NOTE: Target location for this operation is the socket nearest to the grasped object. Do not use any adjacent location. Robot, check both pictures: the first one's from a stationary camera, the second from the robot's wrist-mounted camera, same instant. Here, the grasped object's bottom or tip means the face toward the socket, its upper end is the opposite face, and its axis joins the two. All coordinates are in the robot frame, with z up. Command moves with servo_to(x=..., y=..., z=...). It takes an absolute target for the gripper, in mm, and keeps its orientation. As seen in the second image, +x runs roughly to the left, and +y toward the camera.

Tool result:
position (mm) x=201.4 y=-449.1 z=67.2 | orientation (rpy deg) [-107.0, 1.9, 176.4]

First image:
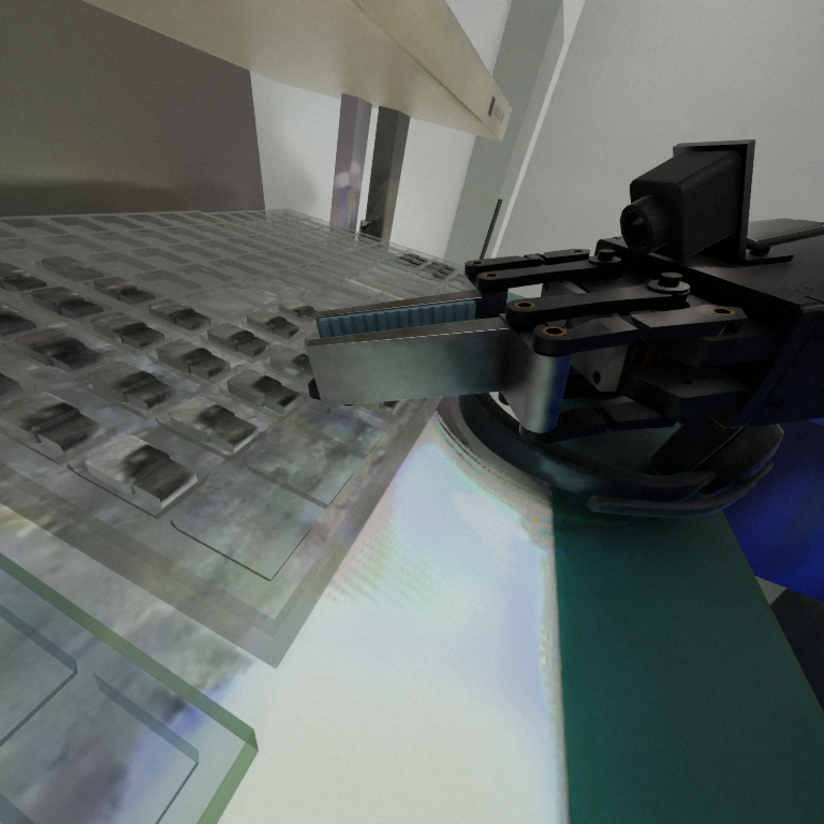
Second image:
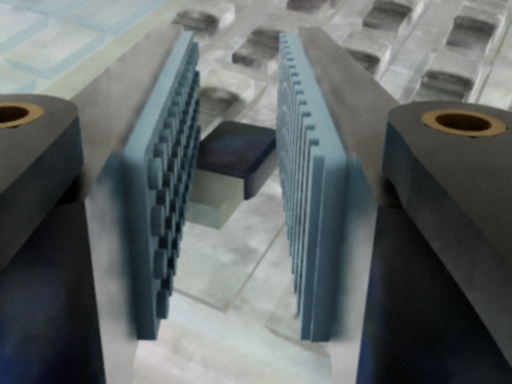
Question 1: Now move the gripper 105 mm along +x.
servo_to(x=306.4, y=-449.1, z=67.2)
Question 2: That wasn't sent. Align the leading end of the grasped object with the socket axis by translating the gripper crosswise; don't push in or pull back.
servo_to(x=201.6, y=-450.8, z=67.2)
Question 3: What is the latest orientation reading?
[-107.0, 1.9, 176.4]
